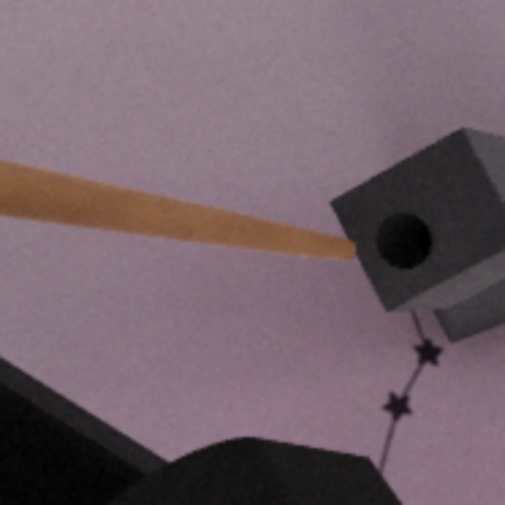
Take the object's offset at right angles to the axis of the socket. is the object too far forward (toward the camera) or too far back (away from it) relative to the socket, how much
too far back, 6.1 mm
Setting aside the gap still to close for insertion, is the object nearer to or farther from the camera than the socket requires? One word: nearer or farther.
farther
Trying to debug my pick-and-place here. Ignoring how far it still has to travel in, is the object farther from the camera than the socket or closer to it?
Farther
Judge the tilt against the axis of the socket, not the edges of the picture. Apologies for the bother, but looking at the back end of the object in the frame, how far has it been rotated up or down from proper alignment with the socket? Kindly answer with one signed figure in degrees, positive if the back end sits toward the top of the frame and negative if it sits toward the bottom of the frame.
+3°
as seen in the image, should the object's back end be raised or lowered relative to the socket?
it should be lowered.
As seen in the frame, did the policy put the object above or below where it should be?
Below
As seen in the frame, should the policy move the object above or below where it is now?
Above
